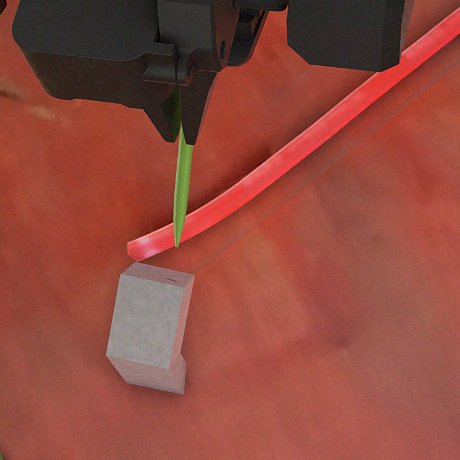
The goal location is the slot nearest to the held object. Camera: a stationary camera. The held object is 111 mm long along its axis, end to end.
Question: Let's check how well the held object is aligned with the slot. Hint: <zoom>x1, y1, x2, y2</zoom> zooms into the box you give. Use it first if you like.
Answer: <zoom>110, 180, 260, 330</zoom>
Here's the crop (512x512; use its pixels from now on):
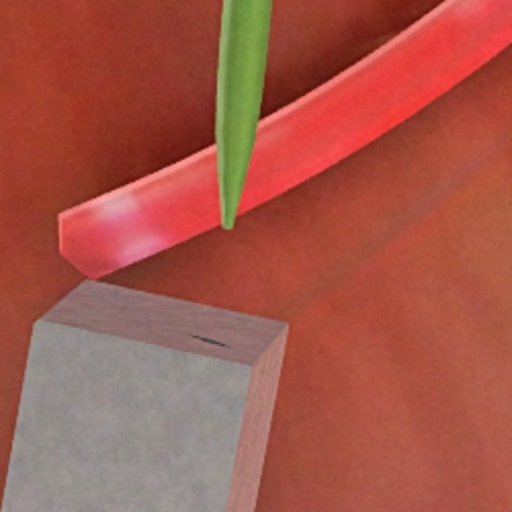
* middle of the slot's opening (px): [210, 341]
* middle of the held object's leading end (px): [227, 229]
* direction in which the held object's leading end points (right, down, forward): [-0.10, 0.97, 0.20]
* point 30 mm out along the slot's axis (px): [251, 120]
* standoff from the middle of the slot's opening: 15.7 mm
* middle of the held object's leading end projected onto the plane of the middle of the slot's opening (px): [205, 344]
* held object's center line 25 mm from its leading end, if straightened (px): [261, 42]

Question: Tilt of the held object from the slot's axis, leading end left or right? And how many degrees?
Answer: right, 5°

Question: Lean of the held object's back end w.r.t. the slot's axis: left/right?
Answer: left

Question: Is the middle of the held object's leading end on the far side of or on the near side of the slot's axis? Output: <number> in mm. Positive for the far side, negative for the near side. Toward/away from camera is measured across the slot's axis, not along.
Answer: -2.4
